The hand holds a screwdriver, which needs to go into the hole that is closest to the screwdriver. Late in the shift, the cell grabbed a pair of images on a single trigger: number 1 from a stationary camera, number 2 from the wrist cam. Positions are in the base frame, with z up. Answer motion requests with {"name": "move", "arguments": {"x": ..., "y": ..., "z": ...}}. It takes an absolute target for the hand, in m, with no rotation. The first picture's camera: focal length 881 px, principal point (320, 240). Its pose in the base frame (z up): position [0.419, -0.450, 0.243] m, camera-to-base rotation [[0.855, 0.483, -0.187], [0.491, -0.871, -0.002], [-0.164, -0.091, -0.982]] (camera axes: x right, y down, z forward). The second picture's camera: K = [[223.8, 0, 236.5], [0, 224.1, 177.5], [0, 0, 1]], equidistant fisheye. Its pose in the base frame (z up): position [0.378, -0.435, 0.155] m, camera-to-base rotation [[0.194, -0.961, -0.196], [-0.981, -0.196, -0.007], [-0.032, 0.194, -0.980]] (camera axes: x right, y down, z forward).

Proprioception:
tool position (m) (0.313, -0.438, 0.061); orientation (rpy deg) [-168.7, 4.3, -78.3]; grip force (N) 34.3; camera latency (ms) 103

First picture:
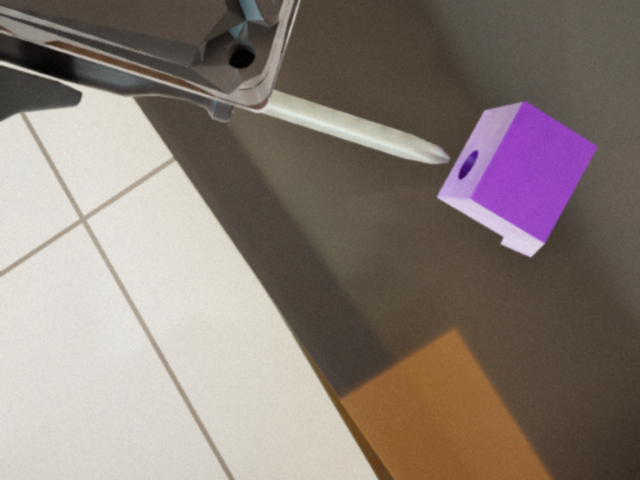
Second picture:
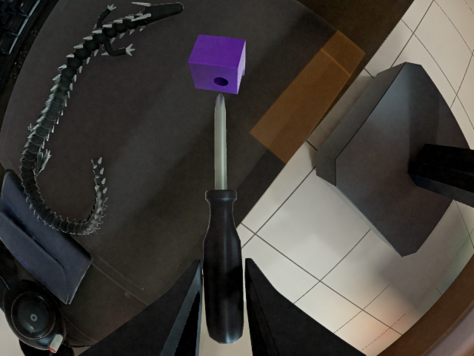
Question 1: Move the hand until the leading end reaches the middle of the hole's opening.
{"name": "move", "arguments": {"x": 0.318, "y": -0.438, "z": 0.068}}
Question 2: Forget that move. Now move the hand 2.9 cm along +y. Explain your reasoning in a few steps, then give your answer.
Now at (0.313, -0.438, 0.061)
Move by (0.000, 0.029, 0.000)
x: 0.313 + 0.000 = 0.313
y: -0.438 + 0.029 = -0.409
z: 0.061 + 0.000 = 0.061
So: {"name": "move", "arguments": {"x": 0.313, "y": -0.409, "z": 0.061}}
